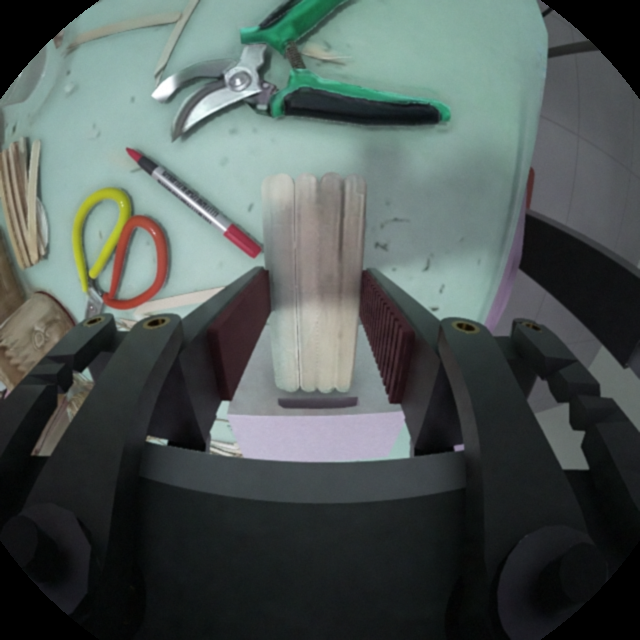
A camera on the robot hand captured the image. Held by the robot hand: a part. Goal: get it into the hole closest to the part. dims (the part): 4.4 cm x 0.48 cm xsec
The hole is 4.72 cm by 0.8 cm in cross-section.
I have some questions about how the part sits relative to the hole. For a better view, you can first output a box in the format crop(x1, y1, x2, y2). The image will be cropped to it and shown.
crop(160, 90, 510, 440)
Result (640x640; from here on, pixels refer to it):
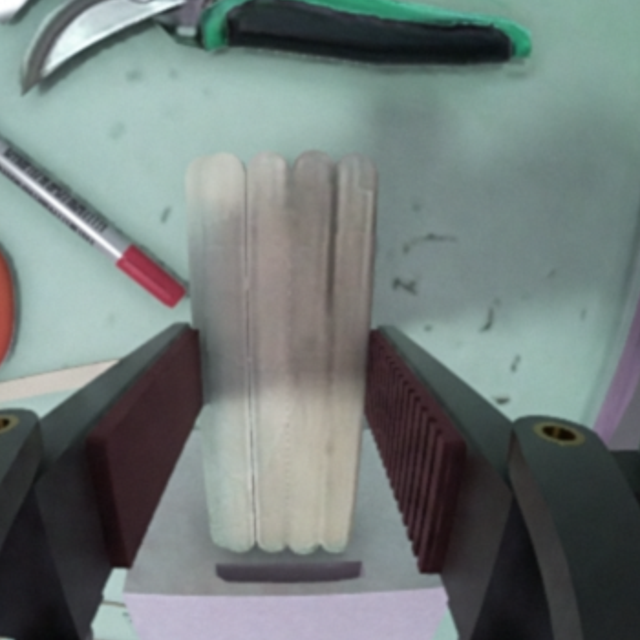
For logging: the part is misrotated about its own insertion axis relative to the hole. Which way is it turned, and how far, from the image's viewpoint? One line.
clockwise 3.3 degrees
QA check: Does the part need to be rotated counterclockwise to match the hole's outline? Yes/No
Yes
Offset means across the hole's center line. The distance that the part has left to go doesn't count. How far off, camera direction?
7.1 mm too far from the camera.
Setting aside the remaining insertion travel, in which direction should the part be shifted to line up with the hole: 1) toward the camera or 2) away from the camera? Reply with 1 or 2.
1
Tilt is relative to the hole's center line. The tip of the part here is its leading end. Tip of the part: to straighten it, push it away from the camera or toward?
Away
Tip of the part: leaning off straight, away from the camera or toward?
Toward
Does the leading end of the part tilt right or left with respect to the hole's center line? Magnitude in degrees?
Right, 1.5°
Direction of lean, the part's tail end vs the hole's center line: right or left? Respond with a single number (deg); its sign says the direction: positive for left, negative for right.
+1.5
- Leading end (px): [281, 549]
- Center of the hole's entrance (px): [290, 573]
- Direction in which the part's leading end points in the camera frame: [-0.01, 0.89, 0.46]
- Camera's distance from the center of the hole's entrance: 15.5 cm
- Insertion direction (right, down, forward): [-0.03, 0.82, 0.57]
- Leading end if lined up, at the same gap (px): [290, 566]
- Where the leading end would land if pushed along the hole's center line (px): [281, 555]
